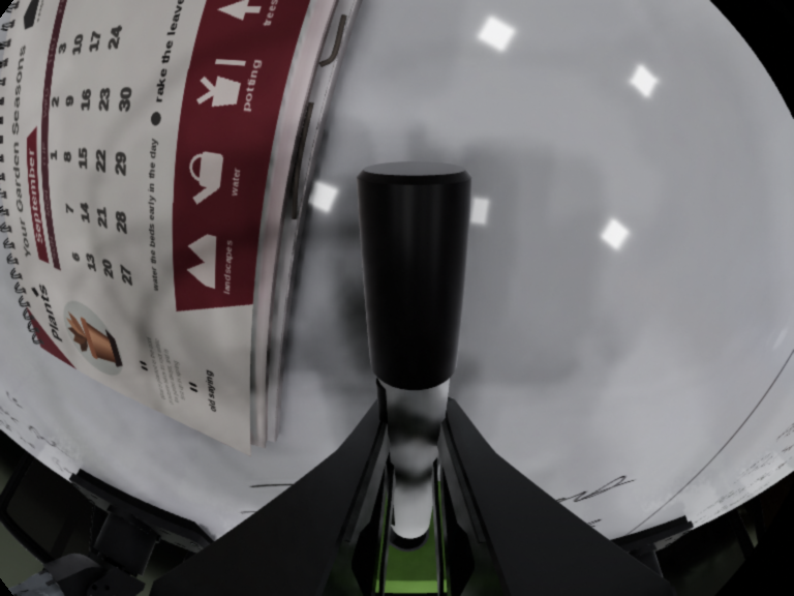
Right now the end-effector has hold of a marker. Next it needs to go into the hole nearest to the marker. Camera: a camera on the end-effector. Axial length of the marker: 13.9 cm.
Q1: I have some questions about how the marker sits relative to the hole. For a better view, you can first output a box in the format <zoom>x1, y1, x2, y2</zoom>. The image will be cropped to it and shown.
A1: <zoom>330, 450, 460, 580</zoom>
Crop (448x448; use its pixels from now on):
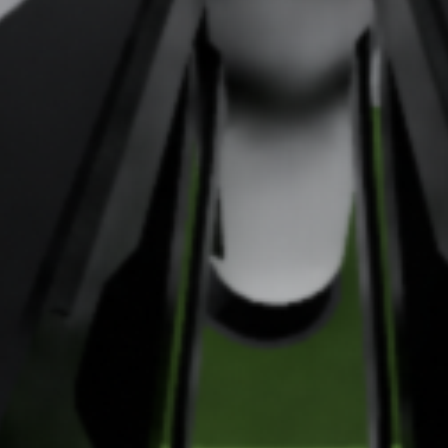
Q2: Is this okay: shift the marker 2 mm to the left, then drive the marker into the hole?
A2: Yes. It's already straight, so go ahead.
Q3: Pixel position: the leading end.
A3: [276, 249]
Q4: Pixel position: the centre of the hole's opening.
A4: [265, 284]
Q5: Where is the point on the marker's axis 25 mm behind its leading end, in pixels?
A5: [279, 171]
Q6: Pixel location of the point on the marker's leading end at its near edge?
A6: [276, 307]
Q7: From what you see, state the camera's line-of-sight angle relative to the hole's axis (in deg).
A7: 19.8
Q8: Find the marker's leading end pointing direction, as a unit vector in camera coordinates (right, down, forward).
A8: [0.02, 0.86, 0.50]
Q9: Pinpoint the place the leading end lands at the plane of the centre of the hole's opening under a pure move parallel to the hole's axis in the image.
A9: [276, 283]
